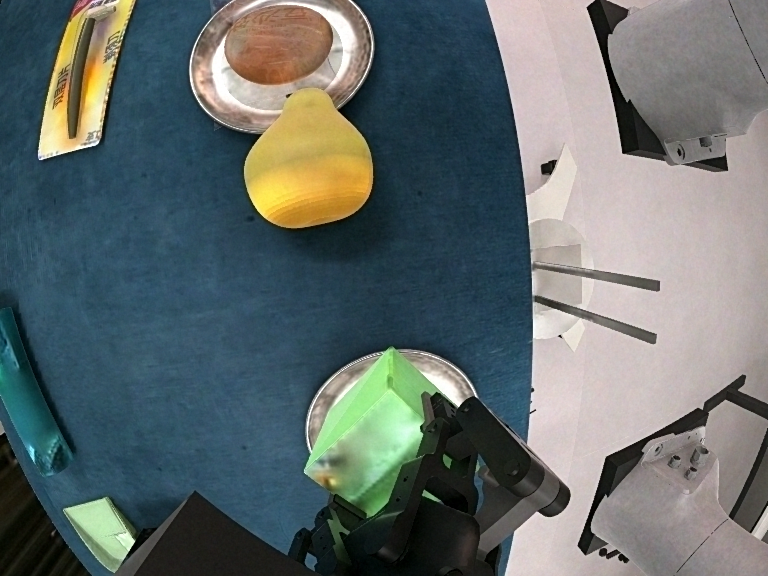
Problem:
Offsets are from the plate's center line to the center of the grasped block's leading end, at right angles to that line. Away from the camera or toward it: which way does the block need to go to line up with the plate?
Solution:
away

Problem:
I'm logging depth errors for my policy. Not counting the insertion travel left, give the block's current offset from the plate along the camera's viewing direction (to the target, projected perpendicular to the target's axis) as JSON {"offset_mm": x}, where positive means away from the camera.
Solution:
{"offset_mm": -30}

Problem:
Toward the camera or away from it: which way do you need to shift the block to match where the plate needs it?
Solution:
Away

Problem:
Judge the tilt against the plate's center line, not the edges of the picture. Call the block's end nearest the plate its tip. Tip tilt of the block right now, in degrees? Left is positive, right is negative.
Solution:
-8°

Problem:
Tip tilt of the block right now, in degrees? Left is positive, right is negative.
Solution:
-8°

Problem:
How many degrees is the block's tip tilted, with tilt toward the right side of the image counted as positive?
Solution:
8°
